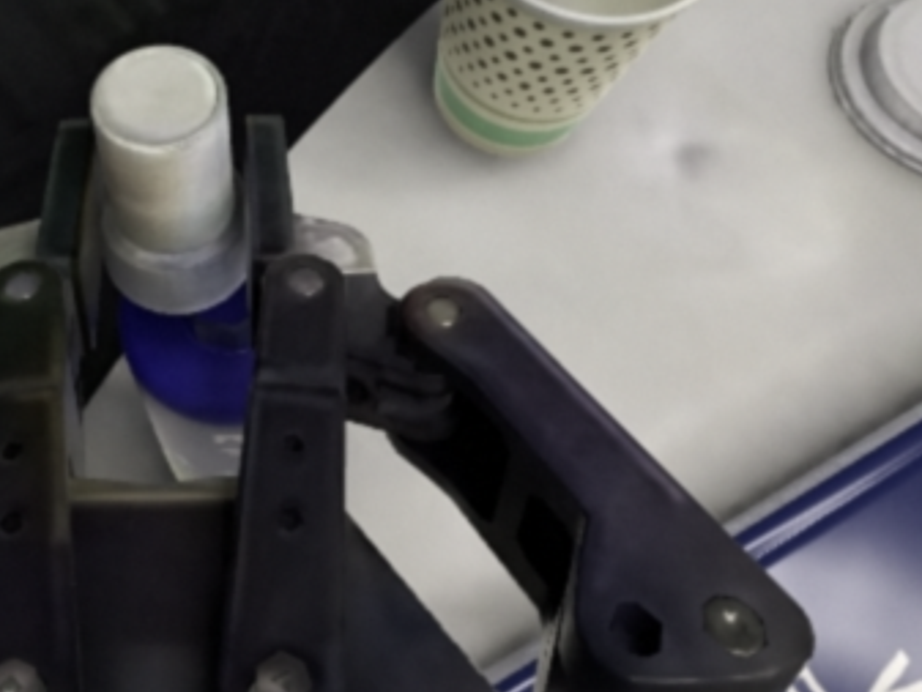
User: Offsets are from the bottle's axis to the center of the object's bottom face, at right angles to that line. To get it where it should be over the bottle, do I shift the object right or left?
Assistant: right
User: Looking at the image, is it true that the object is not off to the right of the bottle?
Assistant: Yes
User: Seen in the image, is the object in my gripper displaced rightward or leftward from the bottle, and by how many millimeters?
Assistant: Leftward, 8.5 mm
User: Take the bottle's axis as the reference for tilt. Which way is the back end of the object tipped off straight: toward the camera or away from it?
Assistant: The back end is tipped away from the camera.
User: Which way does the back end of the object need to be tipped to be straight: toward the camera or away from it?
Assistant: The back end needs to be tipped toward the camera.
